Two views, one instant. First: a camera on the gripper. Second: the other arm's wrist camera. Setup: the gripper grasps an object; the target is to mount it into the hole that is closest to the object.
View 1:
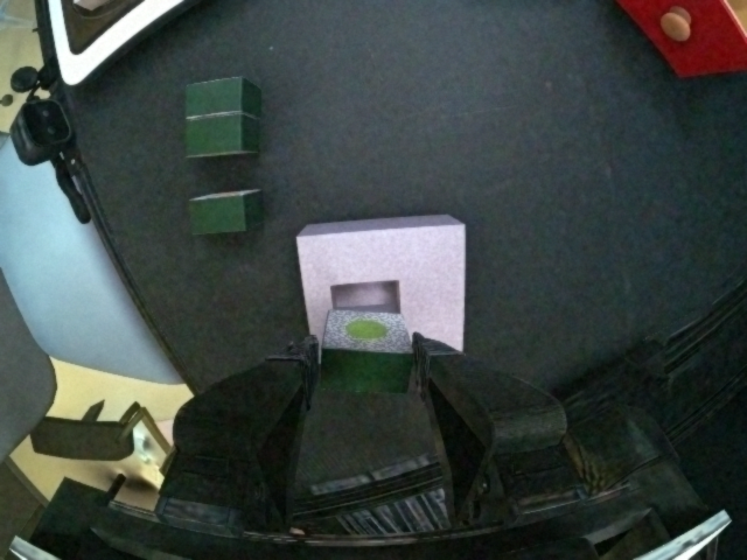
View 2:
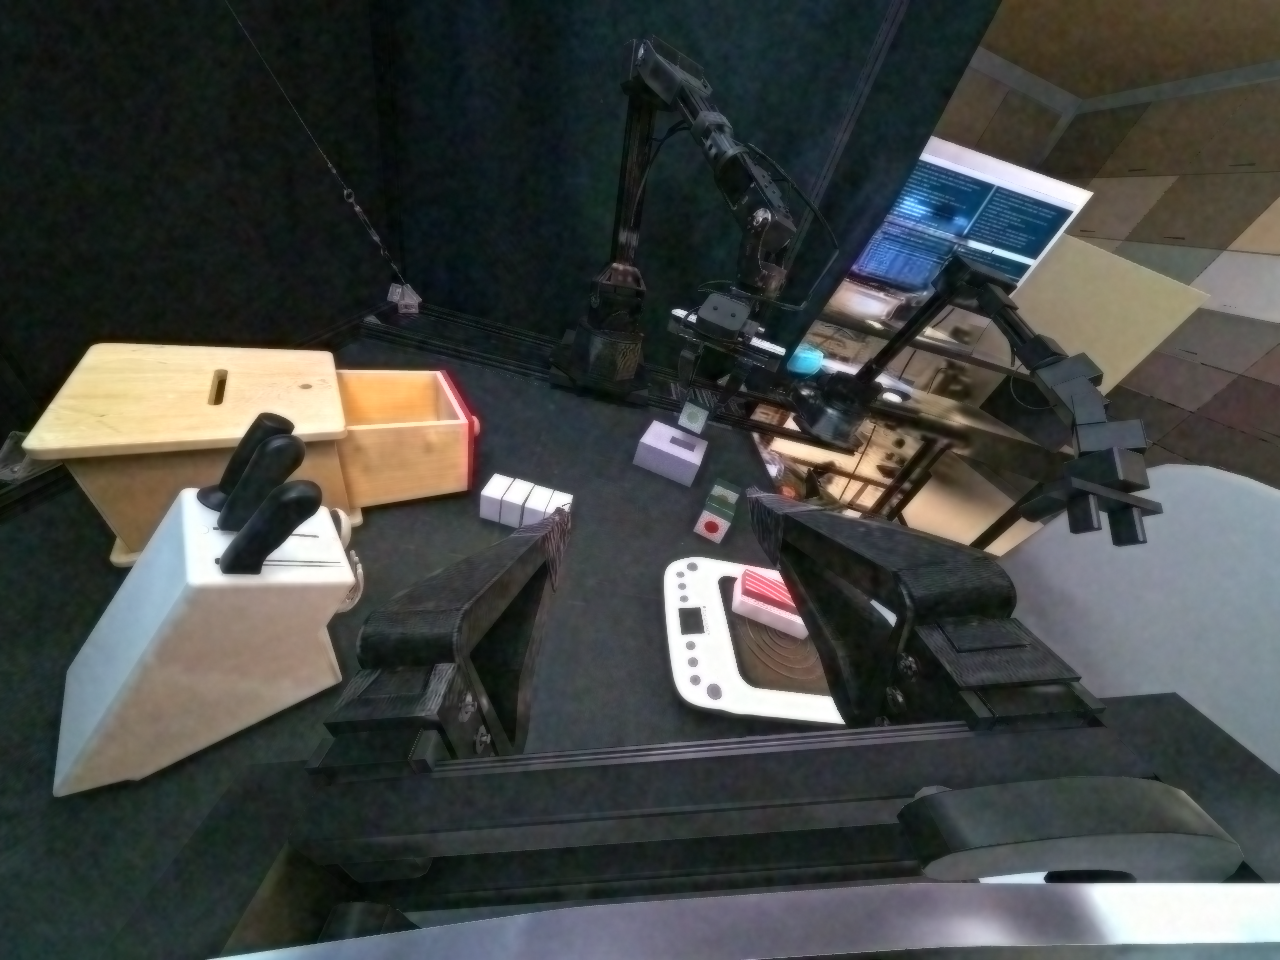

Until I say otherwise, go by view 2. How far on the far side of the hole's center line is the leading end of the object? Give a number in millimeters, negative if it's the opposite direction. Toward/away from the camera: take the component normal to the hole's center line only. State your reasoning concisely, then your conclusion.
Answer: View 2: leading end at (690,427), hole at (682,443)
View 1: leading end at (364,329), hole at (366,301)
Let g be the gap along the axis, d the offset away from view 2's camera, and s the offset to the right in view 2
s ≈ 1.8 mm
In view 2 it looks 27.3 mm out along the axis: 0.89 g + 0.46 d = 27.3
In view 1 it looks 14.2 mm out along the axis: 0.38 g + 0.92 d + 0.06 s = 14.2
Solving: g = 28.9 mm, d = 3.4 mm
Answer: 3.4

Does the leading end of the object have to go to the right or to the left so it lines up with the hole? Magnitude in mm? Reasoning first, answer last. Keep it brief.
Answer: Leading end at (690,427), hole at (682,443)
Gap along the axis ≈ 29.0 mm
Pushed straight in, it lands at (684,443)
Its miss has a component of 1.2 px to the right
Scale that way ≈ 0.65 px/mm
Offset = 1.2 / 0.65 = 1.8 mm
Answer: Left, 1.8 mm

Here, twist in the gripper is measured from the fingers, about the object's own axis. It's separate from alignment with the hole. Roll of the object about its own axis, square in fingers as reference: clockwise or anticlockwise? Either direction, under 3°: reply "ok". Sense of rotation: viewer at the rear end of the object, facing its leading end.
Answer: Clockwise

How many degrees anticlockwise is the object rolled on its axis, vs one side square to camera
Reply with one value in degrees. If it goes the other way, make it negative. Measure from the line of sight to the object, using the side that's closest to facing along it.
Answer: -10

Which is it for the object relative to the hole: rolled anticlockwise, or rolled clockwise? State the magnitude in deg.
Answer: Clockwise, 9°

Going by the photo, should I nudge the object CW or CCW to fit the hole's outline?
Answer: Nudge it 9° CCW.
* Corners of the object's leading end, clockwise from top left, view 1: (328,308), (402,313), (398,349), (326,345)
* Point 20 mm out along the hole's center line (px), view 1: (366,315)
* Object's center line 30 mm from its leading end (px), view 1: (365,362)
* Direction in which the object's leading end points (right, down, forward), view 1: [-0.04, -0.34, 0.94]
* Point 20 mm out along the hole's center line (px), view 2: (687,432)
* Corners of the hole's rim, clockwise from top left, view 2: (672,435), (696,445), (693,452), (669,442)
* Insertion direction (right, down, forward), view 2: [-0.27, 0.78, 0.57]
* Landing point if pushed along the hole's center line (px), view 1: (363,307)
